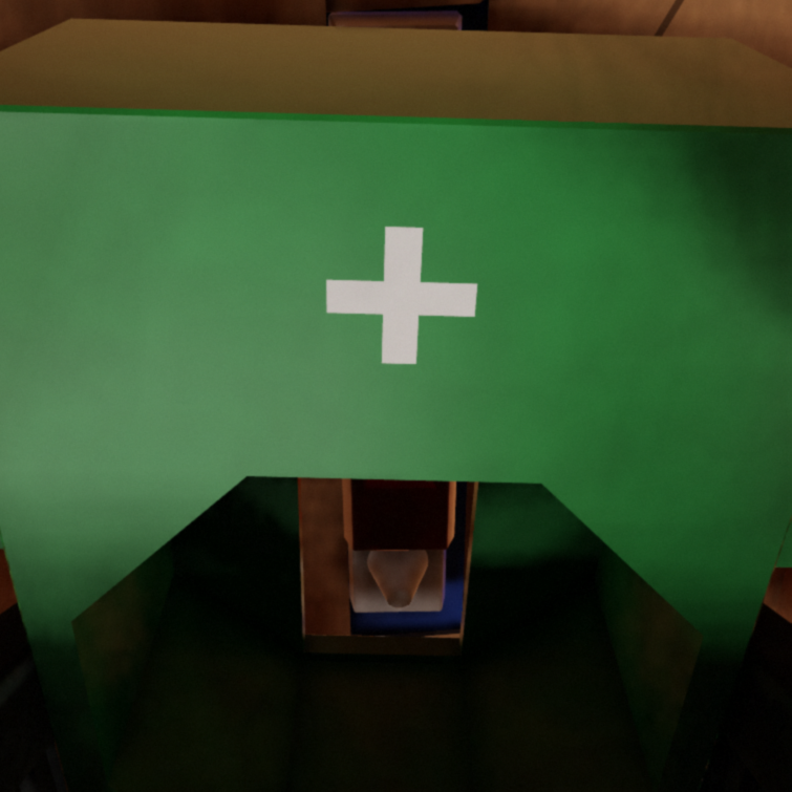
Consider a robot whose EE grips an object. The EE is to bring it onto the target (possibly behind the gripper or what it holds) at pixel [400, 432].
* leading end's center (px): [387, 486]
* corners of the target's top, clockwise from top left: [340, 289], [461, 288], [451, 552], [348, 554]
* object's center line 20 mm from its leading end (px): [386, 612]
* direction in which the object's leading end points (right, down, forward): [0.00, -0.51, 0.86]
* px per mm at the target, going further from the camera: 6.2
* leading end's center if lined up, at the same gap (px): [404, 512]
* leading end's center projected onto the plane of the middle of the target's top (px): [385, 409]

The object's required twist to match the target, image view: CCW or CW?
CCW

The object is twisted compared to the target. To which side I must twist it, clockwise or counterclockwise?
Counterclockwise

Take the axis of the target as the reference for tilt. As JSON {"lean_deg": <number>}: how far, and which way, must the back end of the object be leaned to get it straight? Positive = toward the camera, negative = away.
{"lean_deg": 3}

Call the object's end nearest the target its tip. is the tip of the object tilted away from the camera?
no

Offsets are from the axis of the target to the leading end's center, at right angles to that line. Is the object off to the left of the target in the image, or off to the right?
It's off to the left.

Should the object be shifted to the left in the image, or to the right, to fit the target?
It should be shifted to the right.

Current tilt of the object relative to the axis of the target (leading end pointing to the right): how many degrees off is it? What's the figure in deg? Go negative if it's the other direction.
1

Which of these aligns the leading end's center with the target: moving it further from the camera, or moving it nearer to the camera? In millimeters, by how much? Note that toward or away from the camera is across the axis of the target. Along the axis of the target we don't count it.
4 mm further

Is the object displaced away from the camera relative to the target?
No

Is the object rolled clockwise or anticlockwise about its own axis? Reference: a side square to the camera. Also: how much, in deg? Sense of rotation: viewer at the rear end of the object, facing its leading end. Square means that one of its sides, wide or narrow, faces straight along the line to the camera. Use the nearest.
1° clockwise
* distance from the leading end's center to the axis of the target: 4 mm
